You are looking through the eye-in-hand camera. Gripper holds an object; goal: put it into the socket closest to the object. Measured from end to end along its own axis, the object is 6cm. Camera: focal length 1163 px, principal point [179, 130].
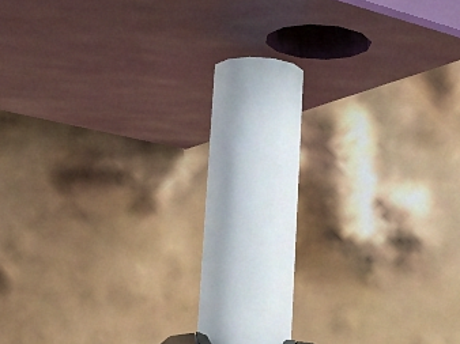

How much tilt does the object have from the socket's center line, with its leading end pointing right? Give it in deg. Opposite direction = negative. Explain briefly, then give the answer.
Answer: Leading end at [258, 71]
20 mm back along its center line: [245, 297]
If it were straight, that would be at [244, 297]
The difference has a component of 1.6 px right
At about 11.89 px/mm, that's 1.6 / 11.89 = 0.1 mm
Its back end leans asin(0.1 / 20) = 0° that way
=> 0
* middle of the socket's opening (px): [318, 42]
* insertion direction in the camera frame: [0.08, -0.97, 0.25]
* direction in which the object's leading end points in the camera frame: [0.07, -0.97, 0.25]
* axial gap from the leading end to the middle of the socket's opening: 2.8 mm
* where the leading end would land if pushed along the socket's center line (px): [260, 41]
